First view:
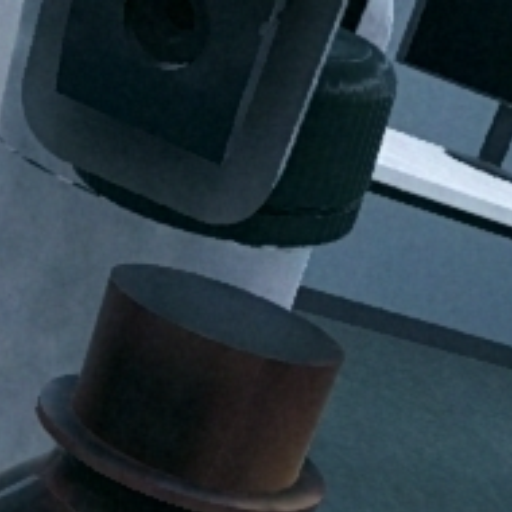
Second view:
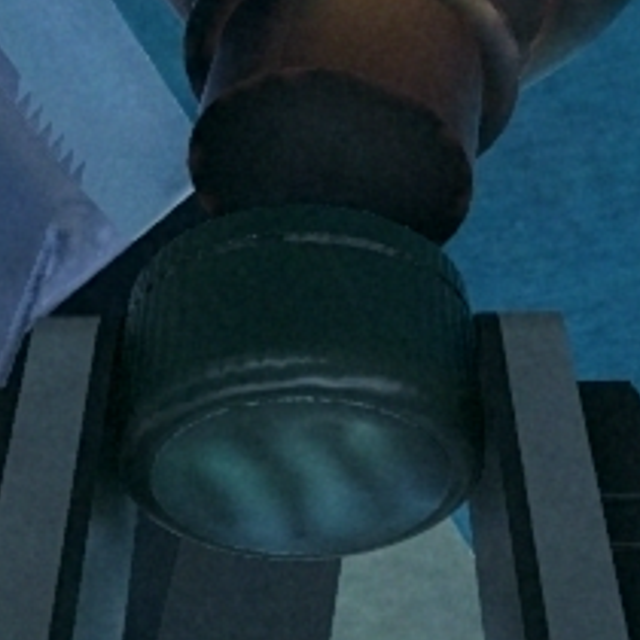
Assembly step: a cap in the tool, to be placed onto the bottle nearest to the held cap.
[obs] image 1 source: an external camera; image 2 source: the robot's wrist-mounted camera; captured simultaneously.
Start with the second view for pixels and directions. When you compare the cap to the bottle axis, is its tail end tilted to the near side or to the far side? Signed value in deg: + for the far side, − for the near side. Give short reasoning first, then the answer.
Leading end at x=299, y=309
10 mm back along its center line: x=300, y=414
If it were straight, that would be at x=280, y=406
The difference has a component of 6.0 px to the far side
At about 7.83 px/mm, that's 6.0 / 7.83 = 0.8 mm
Its tail end leans asin(0.8 / 10) = 5° that way, so its leading end points to the near side
Answer: +5
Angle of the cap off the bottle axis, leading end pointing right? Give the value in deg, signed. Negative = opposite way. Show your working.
Leading end at x=299, y=309
10 mm back along its center line: x=300, y=414
If it were straight, that would be at x=280, y=406
The difference has a component of 21.2 px right
At about 12.6 px/mm, that's 21.2 / 12.6 = 1.7 mm
Its tail end leans asin(1.7 / 10) = 10° that way, so its leading end points left
Answer: -10
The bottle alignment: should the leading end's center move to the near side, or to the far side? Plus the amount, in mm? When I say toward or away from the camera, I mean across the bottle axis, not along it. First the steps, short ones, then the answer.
The second view: leading end at x=299, y=309, bottle at x=328, y=177
The first view: leading end at x=214, y=190, bottle at x=229, y=312
Let g be the gap along the axis, d the offset away from the second view's camera, and s the offset to the right in the second view
s ≈ -0.2 mm
In the second view it looks 11.3 mm out along the axis: 0.71 g + 0.7 d = 11.3
In the first view it looks -5.4 mm across the axis (right is positive): -0.98 d - 0.21 s = -5.4
Solving: g = 10.4 mm, d = 5.6 mm
Answer: 5.6 mm to the near side
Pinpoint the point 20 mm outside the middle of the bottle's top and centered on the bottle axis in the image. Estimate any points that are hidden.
x=293, y=359
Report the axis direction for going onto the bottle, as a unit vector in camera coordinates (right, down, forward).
[0.14, -0.58, 0.80]
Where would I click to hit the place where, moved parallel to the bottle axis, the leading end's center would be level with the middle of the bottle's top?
x=317, y=219
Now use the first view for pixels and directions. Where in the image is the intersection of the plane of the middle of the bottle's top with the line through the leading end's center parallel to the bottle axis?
x=181, y=290
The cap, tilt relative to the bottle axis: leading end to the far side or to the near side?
far side
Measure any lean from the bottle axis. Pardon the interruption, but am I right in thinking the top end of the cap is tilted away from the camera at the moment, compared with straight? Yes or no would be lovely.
No
